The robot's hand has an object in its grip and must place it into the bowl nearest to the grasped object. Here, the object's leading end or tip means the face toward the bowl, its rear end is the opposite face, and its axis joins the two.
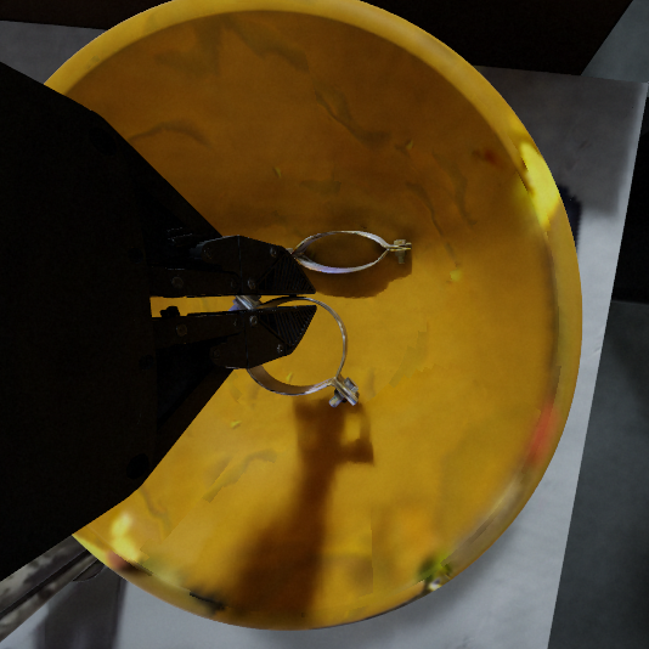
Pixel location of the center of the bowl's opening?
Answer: [275, 322]

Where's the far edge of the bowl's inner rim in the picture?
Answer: [64, 374]

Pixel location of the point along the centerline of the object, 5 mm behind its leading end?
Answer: [300, 343]

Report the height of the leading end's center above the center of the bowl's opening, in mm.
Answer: 5.3

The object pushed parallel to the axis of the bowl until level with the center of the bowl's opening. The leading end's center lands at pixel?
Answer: [305, 341]

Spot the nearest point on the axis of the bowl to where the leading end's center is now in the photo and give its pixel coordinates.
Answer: [272, 323]

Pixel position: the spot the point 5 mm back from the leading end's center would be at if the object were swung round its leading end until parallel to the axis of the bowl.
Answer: [299, 344]

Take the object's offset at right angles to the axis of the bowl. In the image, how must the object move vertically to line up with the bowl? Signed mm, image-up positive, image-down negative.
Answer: +18.0 mm

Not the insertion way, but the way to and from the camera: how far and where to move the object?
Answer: 17.1 mm farther from the camera

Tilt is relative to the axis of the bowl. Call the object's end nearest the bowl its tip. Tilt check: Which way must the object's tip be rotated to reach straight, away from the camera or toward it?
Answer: The tip must be rotated 10.1° toward the camera.
